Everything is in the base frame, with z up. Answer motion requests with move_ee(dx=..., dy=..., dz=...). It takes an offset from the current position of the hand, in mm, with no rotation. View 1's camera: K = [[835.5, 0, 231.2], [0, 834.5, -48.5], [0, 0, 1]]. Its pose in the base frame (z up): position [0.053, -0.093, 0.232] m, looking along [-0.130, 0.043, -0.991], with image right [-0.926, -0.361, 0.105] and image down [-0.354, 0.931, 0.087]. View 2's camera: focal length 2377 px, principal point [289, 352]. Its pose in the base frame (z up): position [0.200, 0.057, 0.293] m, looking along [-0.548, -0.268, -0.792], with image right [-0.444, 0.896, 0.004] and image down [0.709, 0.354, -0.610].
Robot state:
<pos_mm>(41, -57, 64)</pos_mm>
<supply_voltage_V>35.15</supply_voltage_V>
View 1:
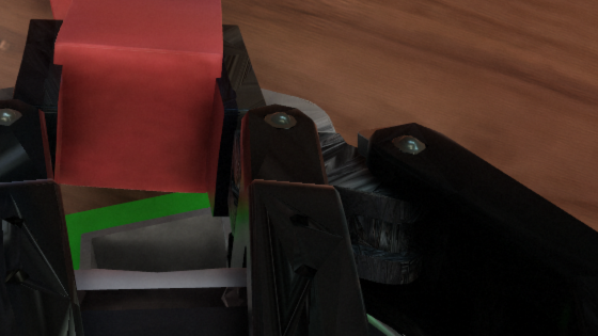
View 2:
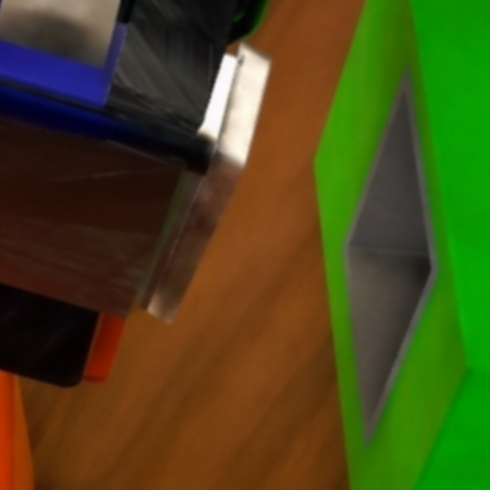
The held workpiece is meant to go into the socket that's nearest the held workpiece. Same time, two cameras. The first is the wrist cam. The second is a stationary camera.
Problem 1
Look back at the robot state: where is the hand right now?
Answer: (41, -57, 64)

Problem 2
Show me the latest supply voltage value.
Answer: 35.15 V

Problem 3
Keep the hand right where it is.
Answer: move_ee(dx=0, dy=0, dz=0)

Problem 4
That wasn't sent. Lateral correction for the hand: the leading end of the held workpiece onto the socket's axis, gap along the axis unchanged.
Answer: move_ee(dx=0, dy=0, dz=-2)
